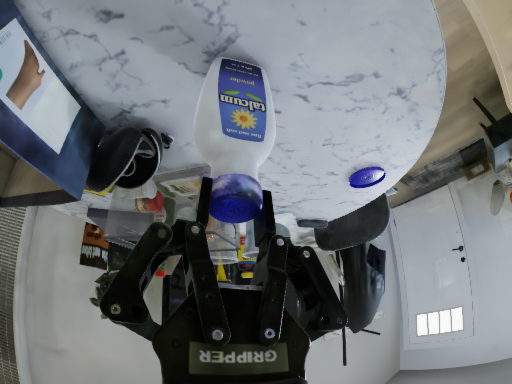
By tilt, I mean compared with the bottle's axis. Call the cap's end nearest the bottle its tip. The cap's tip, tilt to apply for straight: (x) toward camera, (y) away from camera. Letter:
x

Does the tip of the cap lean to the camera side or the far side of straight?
It leans to the far side, by 13.5°.

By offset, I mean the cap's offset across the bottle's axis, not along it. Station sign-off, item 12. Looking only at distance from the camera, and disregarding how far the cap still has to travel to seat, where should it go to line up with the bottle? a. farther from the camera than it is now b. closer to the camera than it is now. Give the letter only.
a
